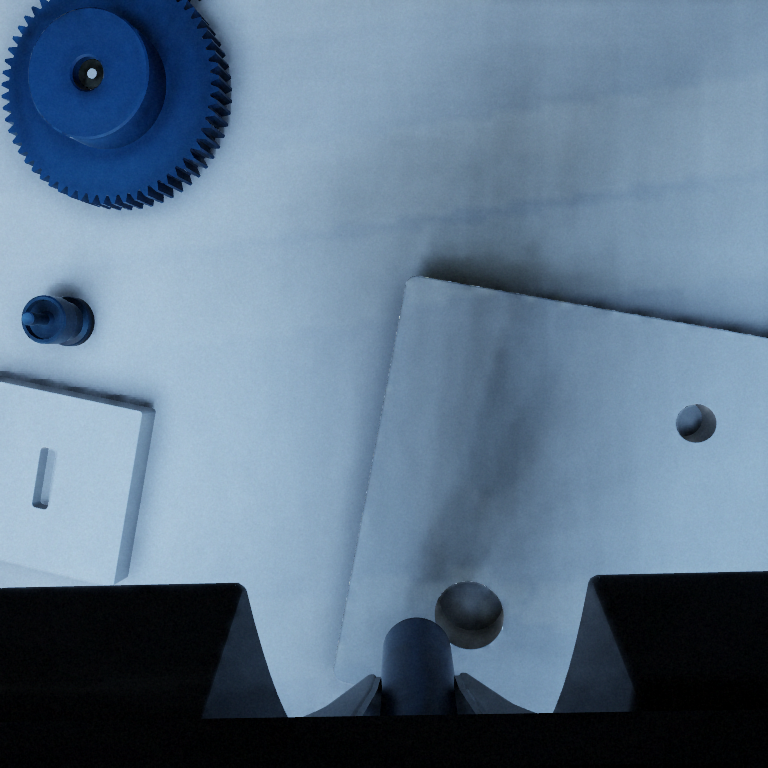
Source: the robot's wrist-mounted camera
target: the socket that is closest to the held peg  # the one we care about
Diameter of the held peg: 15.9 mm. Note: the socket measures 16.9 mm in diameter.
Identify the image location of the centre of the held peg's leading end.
[416, 650]
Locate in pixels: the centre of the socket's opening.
[469, 615]
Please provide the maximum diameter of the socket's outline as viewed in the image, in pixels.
70 px
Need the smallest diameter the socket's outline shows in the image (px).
66 px
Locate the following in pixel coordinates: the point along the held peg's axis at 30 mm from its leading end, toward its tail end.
[418, 709]
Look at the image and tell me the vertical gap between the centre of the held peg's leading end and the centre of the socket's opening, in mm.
16 mm
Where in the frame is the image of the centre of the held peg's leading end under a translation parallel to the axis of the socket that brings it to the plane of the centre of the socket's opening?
[423, 626]
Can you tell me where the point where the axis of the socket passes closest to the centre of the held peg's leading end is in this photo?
[465, 638]
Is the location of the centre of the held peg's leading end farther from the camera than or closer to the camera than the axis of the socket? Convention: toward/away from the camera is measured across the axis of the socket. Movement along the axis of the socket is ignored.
Farther
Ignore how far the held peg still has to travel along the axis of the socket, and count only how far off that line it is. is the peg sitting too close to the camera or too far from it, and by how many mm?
too far from the camera, 6 mm
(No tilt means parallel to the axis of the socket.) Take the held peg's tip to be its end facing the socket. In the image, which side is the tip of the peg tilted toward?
Left
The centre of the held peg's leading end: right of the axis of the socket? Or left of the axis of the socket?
Left
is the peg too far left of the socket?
yes
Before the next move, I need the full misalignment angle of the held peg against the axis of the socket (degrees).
7°
